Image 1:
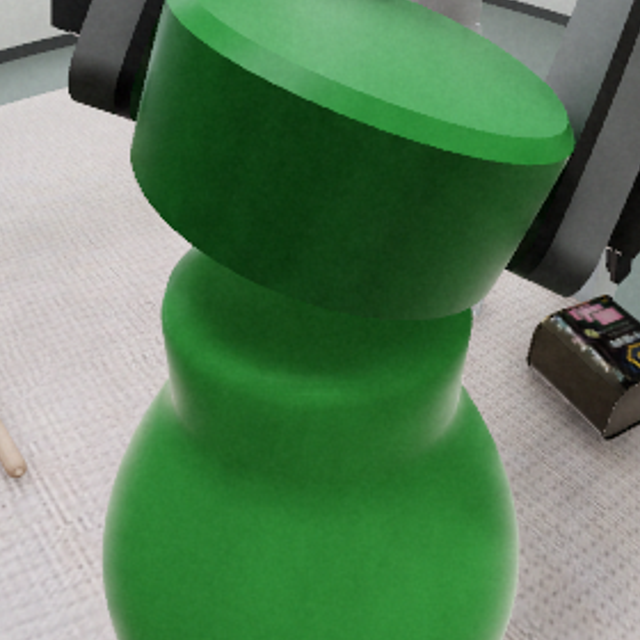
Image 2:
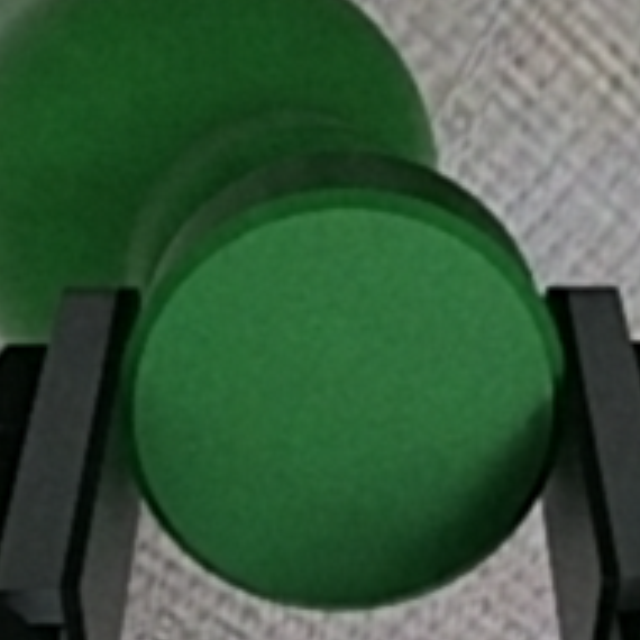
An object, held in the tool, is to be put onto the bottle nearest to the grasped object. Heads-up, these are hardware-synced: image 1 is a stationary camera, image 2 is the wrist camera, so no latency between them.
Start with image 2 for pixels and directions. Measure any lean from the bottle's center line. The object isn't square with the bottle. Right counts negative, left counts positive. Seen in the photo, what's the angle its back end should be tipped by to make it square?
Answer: -18°
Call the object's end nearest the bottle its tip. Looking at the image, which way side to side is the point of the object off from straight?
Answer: Right
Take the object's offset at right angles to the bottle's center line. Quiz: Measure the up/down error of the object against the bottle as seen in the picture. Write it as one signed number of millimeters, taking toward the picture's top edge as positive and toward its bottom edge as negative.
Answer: -3.0 mm
